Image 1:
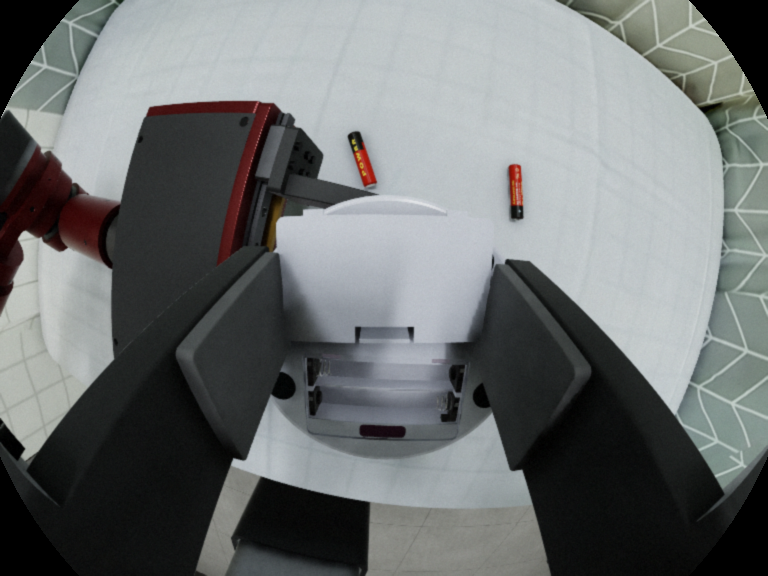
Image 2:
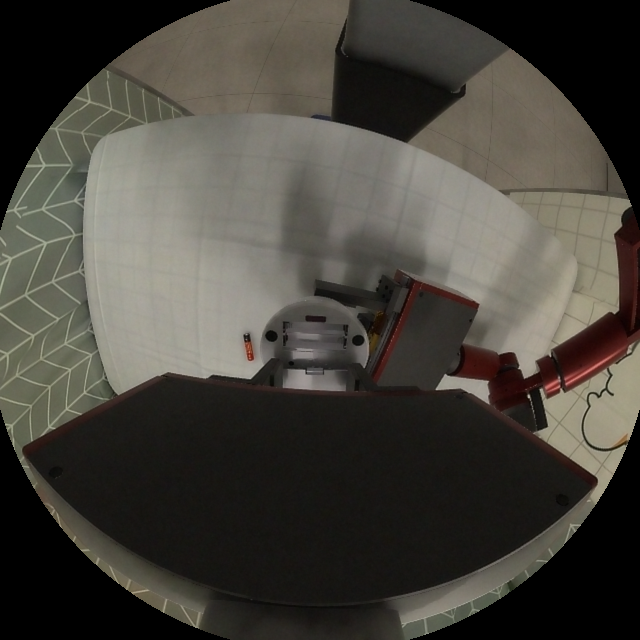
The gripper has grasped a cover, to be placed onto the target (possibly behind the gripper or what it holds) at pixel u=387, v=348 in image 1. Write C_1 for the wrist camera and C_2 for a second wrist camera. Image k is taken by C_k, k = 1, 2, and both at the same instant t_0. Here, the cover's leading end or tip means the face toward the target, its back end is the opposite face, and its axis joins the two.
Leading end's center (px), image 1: (384, 321)
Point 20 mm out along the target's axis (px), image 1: (389, 379)
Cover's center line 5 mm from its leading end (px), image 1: (384, 328)
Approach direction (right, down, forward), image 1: [-0.01, -0.14, 0.99]
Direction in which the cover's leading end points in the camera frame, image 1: [-0.01, -0.25, 0.97]
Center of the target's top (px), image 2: (313, 355)
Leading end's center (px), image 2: (315, 368)
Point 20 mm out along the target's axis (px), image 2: (312, 370)
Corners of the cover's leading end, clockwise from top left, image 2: (307, 367), (322, 367), (322, 370), (307, 369)
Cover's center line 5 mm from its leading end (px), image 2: (314, 372)
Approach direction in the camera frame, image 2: [0.02, -0.41, 0.91]
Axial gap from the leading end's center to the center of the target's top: 4.8 mm
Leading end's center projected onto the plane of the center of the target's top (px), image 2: (315, 365)
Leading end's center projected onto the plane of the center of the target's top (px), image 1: (384, 316)
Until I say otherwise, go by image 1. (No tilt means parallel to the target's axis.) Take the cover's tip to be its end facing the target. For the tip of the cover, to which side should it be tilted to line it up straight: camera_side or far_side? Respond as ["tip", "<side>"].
["tip", "far_side"]
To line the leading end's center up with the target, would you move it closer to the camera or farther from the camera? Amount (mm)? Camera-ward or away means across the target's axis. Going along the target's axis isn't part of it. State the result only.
Farther, 9.4 mm
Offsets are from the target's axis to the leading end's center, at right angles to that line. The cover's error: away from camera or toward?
Toward the camera.
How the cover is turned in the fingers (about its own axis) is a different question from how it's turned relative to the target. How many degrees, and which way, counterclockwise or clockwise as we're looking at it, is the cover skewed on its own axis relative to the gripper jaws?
2.5 degrees counterclockwise
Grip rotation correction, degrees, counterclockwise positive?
-2.5°
